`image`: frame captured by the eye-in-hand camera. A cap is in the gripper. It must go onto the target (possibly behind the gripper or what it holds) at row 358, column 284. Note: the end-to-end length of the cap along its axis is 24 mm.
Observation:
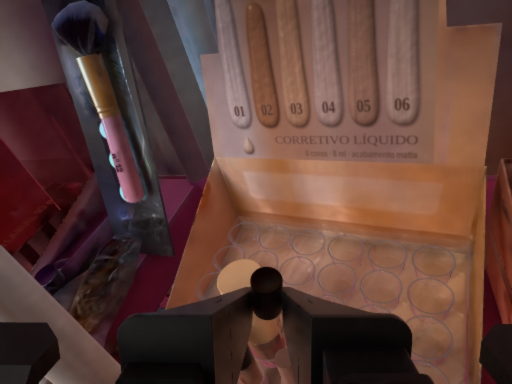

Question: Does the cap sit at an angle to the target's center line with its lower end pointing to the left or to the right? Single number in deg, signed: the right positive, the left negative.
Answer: -10
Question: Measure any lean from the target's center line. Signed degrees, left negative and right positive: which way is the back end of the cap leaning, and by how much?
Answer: +10°
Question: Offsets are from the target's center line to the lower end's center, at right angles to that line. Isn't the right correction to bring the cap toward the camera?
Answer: Yes
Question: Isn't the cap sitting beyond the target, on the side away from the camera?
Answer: Yes
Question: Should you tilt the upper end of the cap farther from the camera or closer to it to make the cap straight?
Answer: farther
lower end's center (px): (267, 307)
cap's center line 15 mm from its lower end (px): (266, 289)
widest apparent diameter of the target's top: 21 px
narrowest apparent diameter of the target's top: 19 px
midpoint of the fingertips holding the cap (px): (269, 294)
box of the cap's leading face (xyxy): [252, 294, 282, 320]
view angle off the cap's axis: 31 degrees
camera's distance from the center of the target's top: 21.3 cm
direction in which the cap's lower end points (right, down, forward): [0.05, 0.75, 0.66]
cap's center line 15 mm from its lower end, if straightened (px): (259, 288)
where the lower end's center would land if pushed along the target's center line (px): (282, 343)
